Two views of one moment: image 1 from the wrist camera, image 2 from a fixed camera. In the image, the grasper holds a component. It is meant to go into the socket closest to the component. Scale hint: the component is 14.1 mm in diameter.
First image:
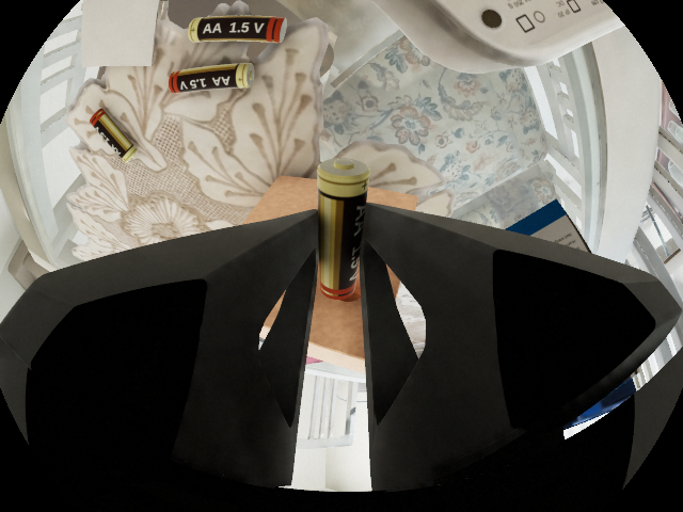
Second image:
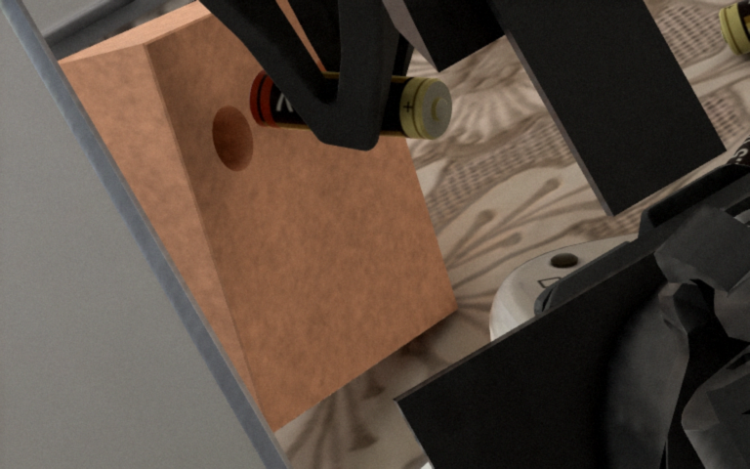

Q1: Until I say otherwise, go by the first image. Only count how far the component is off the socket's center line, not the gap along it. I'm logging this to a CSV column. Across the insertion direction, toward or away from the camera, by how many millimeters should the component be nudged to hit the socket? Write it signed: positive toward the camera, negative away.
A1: -6
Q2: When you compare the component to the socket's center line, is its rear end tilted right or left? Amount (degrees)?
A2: 9 degrees right
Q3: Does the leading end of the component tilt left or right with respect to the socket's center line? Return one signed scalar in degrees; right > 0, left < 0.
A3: -9
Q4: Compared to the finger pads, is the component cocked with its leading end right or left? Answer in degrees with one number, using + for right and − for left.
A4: 0
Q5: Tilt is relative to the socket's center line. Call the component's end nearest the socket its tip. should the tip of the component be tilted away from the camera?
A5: yes
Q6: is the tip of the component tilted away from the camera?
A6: no
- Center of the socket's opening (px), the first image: [348, 285]
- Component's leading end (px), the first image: [337, 286]
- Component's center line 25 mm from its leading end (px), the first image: [340, 235]
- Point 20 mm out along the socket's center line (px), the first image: [345, 259]
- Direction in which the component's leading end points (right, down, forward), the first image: [-0.05, 0.74, 0.67]
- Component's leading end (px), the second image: [264, 97]
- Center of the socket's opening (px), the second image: [233, 138]
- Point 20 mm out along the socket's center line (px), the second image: [299, 123]
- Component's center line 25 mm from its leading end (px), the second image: [351, 103]
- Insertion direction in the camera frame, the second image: [-0.82, 0.16, 0.56]
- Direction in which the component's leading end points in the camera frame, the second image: [-0.83, -0.08, 0.54]
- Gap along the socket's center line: 11 mm
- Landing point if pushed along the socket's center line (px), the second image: [226, 106]
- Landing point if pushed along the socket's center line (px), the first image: [339, 299]
